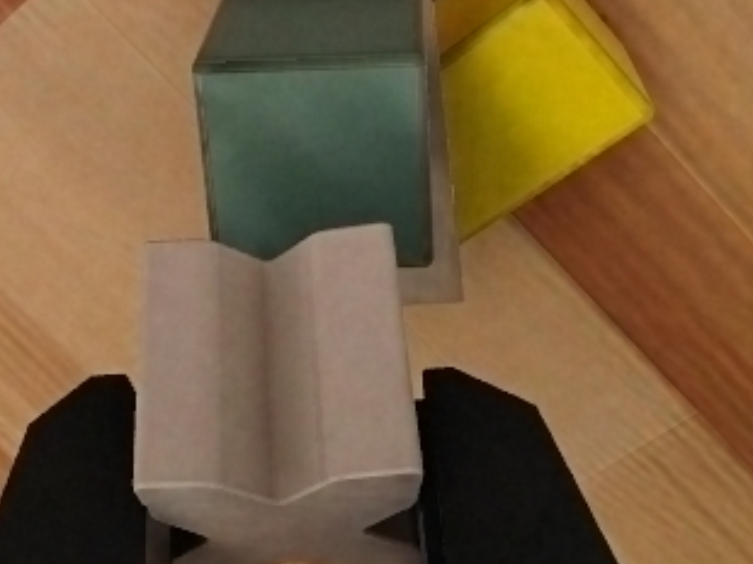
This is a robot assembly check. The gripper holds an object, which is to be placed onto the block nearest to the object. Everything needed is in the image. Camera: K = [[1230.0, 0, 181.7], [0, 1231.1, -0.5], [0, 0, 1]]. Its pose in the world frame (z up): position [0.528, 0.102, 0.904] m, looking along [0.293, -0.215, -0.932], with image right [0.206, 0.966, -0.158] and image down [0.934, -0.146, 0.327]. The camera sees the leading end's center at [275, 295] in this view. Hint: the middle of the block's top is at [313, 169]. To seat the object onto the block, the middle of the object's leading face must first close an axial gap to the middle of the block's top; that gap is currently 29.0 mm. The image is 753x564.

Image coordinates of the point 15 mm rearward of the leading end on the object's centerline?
[282, 434]
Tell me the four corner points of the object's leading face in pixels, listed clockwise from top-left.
[139, 239], [391, 220], [397, 345], [177, 359]
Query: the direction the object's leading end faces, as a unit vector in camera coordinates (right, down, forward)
[0.01, -0.72, 0.69]
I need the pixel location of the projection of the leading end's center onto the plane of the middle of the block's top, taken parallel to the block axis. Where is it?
[295, 168]
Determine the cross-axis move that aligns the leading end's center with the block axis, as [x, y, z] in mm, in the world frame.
[0.4, 2.2, 0.0]
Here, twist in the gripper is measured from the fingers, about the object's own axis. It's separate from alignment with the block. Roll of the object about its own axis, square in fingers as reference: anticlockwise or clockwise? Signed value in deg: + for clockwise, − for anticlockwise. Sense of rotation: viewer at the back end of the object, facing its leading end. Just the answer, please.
-0.5
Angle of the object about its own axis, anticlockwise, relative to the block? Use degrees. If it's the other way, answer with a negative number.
+0.3
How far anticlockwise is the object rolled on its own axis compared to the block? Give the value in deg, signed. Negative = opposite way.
+0.3
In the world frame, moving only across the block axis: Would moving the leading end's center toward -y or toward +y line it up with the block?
+y
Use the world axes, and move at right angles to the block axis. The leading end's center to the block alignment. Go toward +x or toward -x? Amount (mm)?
0.4 mm +x
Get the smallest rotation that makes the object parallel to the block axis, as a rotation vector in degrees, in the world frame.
[2, -28, 0]
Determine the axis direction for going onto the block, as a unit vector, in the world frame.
[0.00, 0.00, -1.00]
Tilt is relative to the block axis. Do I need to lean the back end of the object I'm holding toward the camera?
Yes.
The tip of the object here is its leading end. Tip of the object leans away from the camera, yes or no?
No
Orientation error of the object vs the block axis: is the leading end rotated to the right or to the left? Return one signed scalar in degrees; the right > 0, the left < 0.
-10.0
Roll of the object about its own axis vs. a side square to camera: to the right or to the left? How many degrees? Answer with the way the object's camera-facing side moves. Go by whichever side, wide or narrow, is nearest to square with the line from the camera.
3.9° left
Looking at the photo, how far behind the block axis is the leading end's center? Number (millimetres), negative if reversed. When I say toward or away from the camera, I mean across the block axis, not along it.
+0.3
